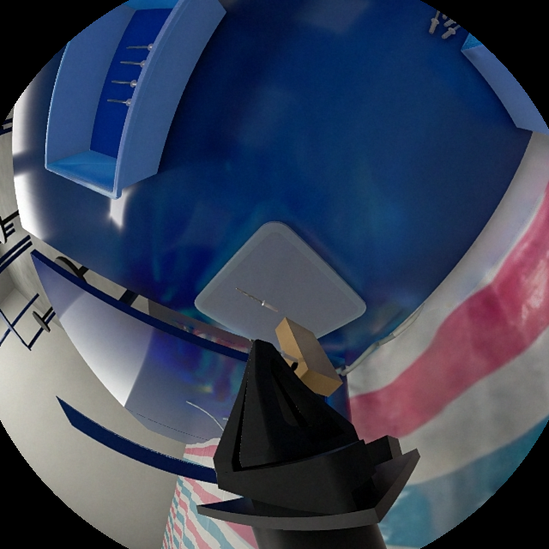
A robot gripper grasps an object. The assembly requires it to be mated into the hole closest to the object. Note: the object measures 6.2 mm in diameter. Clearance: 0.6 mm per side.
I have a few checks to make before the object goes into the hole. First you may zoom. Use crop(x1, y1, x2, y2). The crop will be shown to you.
crop(240, 310, 340, 410)
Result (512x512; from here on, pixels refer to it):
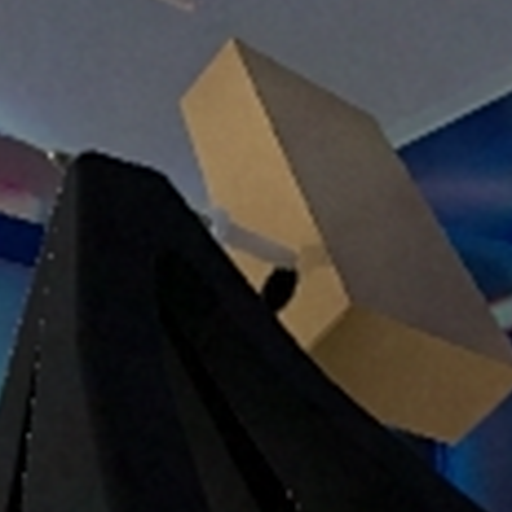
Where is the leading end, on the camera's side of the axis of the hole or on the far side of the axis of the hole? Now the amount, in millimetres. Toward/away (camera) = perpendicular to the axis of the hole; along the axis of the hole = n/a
camera's side, 3.4 mm
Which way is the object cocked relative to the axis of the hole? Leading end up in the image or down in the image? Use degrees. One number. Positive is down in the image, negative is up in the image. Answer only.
-1
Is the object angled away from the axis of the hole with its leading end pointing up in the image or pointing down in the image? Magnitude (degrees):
up, 1°
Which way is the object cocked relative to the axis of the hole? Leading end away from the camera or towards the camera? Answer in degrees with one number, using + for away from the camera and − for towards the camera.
13
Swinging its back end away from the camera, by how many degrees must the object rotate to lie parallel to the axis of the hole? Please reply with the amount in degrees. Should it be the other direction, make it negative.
13
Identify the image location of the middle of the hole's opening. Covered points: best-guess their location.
[279, 287]
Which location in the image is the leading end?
[293, 261]
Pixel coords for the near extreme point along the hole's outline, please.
[291, 293]
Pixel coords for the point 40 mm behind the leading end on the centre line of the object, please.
[89, 171]
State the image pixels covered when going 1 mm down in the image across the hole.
6.6
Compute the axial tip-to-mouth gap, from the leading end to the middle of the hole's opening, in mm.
2.0 mm
